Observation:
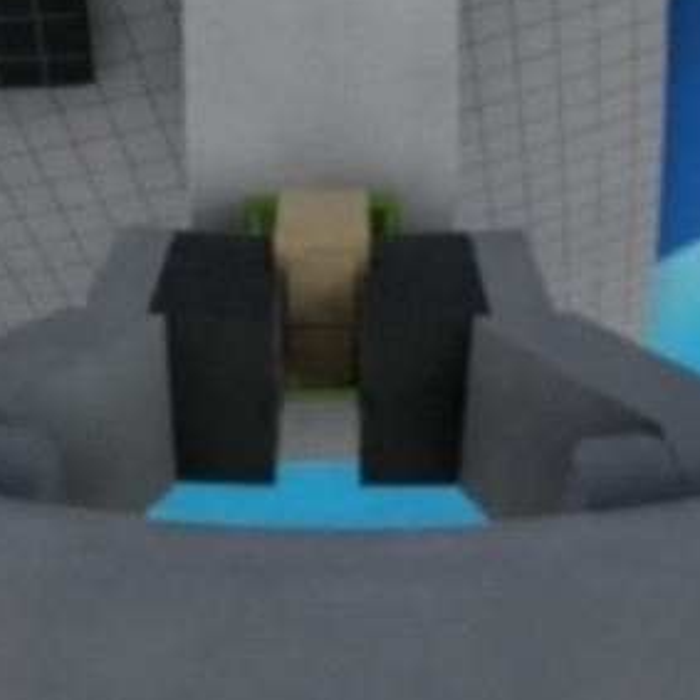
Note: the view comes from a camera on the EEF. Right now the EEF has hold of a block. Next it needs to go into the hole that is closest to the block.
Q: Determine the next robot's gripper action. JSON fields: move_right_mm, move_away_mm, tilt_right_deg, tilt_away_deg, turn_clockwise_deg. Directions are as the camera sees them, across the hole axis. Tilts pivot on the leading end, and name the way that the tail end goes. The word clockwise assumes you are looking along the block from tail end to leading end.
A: {"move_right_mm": 0.0, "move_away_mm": 7.7, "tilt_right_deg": 1, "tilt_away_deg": -5, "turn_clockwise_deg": -1}

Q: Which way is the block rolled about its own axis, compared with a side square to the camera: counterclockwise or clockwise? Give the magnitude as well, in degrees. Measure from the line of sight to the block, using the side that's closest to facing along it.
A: counterclockwise, 1°
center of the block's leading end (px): x=322, y=264
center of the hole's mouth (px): x=322, y=303
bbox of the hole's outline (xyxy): [252, 206, 391, 390]
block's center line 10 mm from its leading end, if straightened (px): x=322, y=309
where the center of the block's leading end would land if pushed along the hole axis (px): x=323, y=236
